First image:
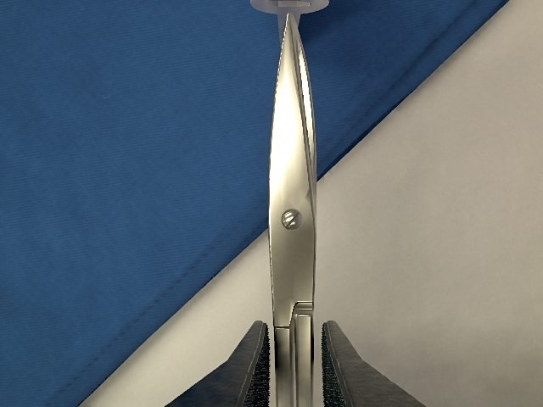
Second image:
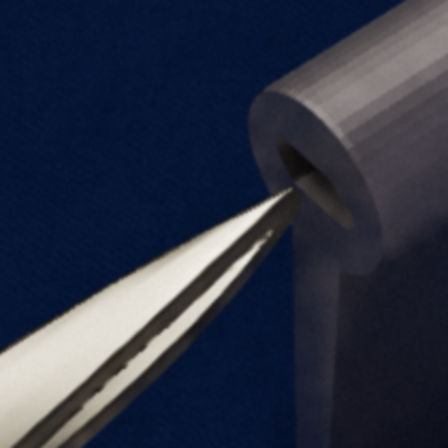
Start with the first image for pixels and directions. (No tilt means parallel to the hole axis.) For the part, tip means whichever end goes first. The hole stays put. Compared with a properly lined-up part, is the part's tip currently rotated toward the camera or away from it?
The tip is rotated 8° toward the camera.
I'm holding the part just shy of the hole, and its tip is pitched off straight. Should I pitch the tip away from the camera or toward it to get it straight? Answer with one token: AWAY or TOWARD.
AWAY
